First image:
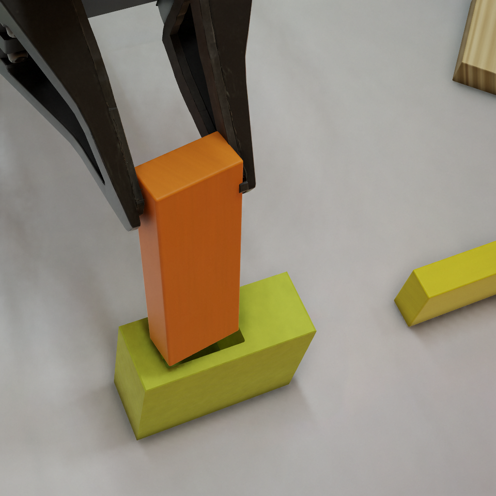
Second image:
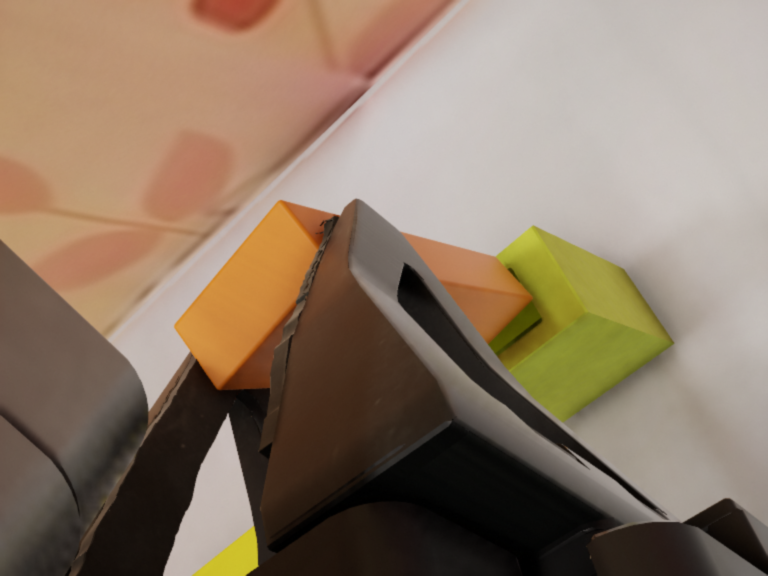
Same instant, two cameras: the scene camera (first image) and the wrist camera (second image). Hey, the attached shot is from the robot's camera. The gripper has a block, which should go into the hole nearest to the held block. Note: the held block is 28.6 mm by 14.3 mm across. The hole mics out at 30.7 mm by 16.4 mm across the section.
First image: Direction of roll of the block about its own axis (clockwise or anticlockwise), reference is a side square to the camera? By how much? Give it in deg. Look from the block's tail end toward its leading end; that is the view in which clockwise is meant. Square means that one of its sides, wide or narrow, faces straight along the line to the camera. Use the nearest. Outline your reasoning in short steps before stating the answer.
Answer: Across its leading end, its midline runs from x=159, y=352 to x=228, y=316
Square to the camera, that would run from x=154, y=336 to x=234, y=332
So it's rolled about 29° anticlockwise
=> anticlockwise, 29 deg
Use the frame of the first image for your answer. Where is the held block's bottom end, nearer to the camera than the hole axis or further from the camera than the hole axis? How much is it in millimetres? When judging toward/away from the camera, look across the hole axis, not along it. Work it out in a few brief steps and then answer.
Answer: The first image: leading end at x=194, y=334, hole at x=197, y=335
The second image: leading end at x=473, y=318, hole at x=479, y=330
Let g be the gap along the axis, d the offset away from the first image's camera, and s the offset to the right in the first image
s ≈ -1.2 mm
In the first image it looks 0.1 mm out along the axis: 0.42 g + 0.91 d = 0.1
In the second image it looks 2.1 mm out along the axis: 0.54 g - 0.19 d + 0.82 s = 2.1
Solving: g = 4.9 mm, d = -2.2 mm
=> nearer, 2.2 mm
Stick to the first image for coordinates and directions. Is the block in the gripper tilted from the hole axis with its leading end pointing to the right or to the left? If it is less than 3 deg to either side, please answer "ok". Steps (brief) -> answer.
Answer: Leading end at x=194, y=334
50 mm back along its center line: x=191, y=248
If it were straight, that would be at x=211, y=268
The difference has a component of 24.9 px to the left
At about 3.22 px/mm, that's 24.9 / 3.22 = 7.7 mm
Its tail end leans asin(7.7 / 50) = 9° that way, so its leading end points to the right
=> right
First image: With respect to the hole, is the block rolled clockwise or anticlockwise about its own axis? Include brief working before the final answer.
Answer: Across its leading end, its midline runs from x=159, y=352 to x=228, y=316
Matched to the hole, that would run from x=156, y=348 to x=231, y=320
So it's rolled about 8° anticlockwise
=> anticlockwise
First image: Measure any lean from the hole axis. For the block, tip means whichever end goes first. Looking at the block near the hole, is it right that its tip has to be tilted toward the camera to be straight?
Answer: No
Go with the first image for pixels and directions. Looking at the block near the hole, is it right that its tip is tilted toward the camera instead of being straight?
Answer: Yes
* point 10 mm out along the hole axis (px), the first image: x=200, y=323
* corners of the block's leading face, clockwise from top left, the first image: x=149, y=337, x=218, y=302, x=239, y=330, x=169, y=367
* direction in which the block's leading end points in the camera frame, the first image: [-0.02, 0.61, 0.79]
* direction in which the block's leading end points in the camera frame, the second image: [0.48, 0.07, 0.88]
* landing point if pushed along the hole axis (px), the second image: x=484, y=321
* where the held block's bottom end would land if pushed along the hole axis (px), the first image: x=193, y=339
